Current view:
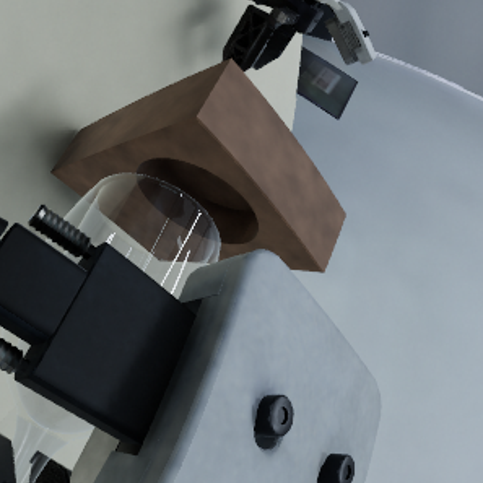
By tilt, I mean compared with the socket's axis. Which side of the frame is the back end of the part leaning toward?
Right
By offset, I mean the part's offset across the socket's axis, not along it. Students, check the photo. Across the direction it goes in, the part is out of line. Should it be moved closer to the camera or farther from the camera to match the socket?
Farther
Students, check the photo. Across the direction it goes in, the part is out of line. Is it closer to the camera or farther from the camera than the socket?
Closer
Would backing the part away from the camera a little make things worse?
No
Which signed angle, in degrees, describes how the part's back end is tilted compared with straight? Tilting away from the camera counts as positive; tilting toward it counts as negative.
-10°
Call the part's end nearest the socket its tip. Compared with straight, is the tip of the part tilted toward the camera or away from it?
The tip is tilted 10° away from the camera.
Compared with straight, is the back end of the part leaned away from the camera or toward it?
Toward the camera
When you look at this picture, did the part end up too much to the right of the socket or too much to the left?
left
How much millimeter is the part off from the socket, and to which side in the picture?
12.0 mm to the left
